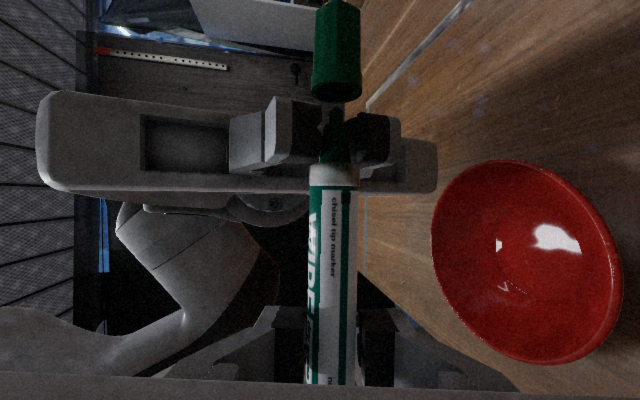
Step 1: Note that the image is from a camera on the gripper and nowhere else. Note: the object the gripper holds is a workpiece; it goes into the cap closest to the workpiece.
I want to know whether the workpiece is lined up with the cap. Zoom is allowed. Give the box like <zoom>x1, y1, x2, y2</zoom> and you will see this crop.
<zoom>260, 40, 440, 220</zoom>
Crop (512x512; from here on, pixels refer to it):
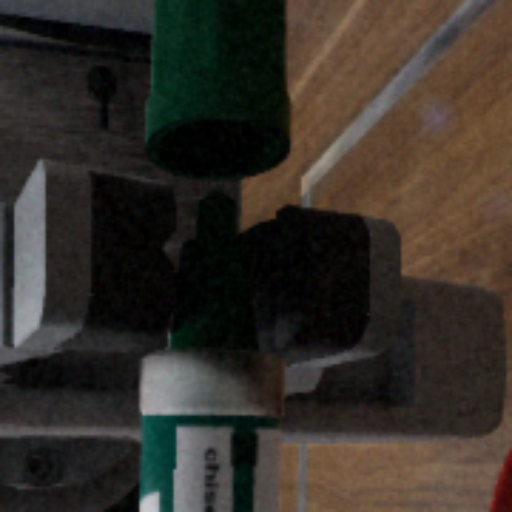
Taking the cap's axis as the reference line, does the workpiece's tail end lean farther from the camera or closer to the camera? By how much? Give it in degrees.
2° farther
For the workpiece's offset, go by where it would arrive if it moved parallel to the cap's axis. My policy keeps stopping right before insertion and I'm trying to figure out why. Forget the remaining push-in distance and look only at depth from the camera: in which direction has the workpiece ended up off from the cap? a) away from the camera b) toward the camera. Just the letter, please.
b
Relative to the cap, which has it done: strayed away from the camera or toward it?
toward
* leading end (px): [216, 185]
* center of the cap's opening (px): [217, 150]
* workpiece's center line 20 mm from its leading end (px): [213, 357]
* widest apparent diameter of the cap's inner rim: 123 px
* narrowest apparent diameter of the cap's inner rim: 57 px
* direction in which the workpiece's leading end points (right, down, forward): [0.02, -1.00, -0.02]
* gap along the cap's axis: 0.0057 m
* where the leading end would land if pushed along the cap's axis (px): [217, 137]
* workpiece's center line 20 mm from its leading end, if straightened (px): [214, 356]
